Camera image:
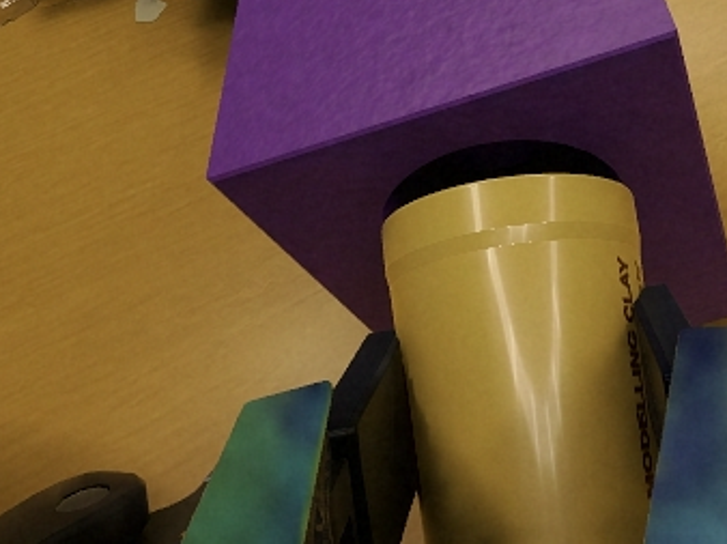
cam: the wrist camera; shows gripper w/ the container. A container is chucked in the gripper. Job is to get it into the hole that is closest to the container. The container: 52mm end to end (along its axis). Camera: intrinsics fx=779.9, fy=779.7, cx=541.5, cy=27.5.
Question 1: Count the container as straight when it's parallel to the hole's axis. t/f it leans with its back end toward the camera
false
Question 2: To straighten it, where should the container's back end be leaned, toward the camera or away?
It should be leaned toward the camera.
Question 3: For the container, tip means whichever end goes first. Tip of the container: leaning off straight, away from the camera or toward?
Toward
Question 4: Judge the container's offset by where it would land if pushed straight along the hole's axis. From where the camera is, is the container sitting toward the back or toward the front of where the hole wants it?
front
